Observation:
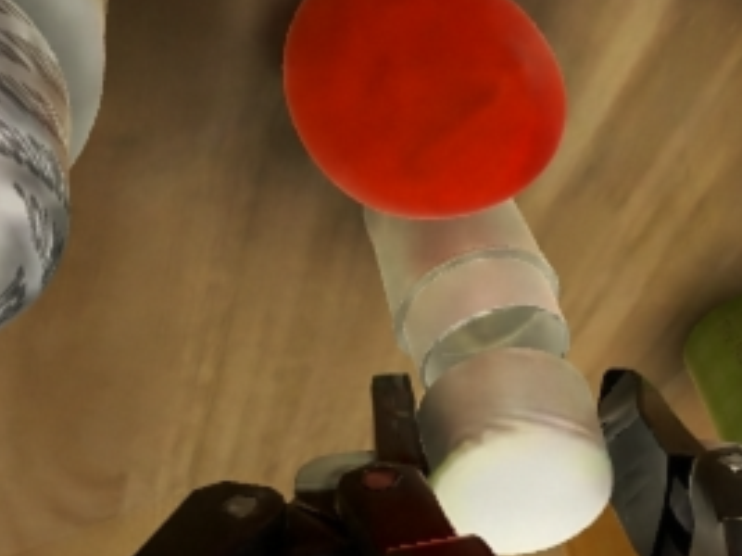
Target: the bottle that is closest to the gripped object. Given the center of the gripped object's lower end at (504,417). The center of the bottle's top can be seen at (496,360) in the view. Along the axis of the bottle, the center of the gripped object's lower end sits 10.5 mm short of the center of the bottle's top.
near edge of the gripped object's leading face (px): (482,352)
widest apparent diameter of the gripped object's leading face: 179 px
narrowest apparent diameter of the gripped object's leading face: 128 px
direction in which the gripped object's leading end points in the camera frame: [-0.06, -0.68, 0.73]
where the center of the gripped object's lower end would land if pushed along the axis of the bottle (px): (489,373)
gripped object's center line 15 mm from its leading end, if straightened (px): (528,486)

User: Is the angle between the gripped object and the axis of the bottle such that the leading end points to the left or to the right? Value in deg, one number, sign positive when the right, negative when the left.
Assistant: 5

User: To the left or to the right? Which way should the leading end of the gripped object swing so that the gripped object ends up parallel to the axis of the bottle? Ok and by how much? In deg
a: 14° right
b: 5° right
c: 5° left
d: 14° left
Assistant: c

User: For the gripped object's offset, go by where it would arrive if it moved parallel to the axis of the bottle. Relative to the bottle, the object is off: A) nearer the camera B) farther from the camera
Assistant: B

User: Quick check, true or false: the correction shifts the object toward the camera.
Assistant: True

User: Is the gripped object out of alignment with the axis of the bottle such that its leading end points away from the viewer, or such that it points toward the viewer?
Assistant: away
